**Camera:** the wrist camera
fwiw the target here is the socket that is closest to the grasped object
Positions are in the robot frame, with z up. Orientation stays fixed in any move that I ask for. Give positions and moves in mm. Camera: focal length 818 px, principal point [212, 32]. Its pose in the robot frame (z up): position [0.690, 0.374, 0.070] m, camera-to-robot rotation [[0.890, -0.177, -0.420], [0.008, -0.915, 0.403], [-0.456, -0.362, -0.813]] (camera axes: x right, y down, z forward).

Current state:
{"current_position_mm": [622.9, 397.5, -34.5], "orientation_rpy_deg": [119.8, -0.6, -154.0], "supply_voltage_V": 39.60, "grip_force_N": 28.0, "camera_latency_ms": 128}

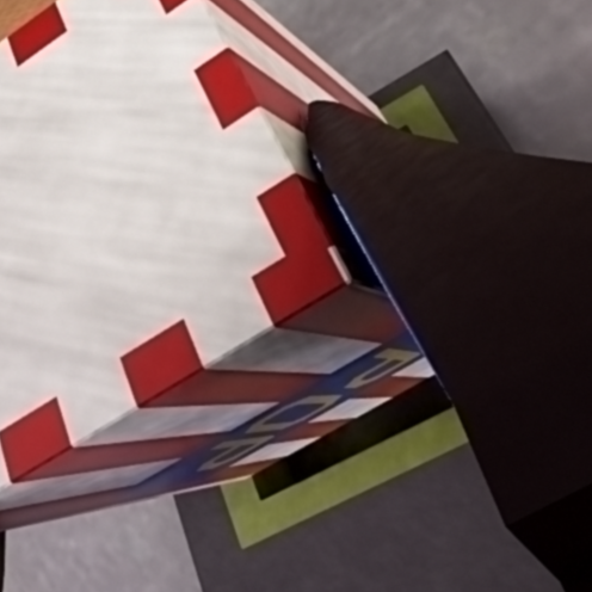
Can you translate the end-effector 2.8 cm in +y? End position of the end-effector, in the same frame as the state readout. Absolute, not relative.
[622.9, 425.5, -34.5]

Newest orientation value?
[119.8, -0.6, -154.0]
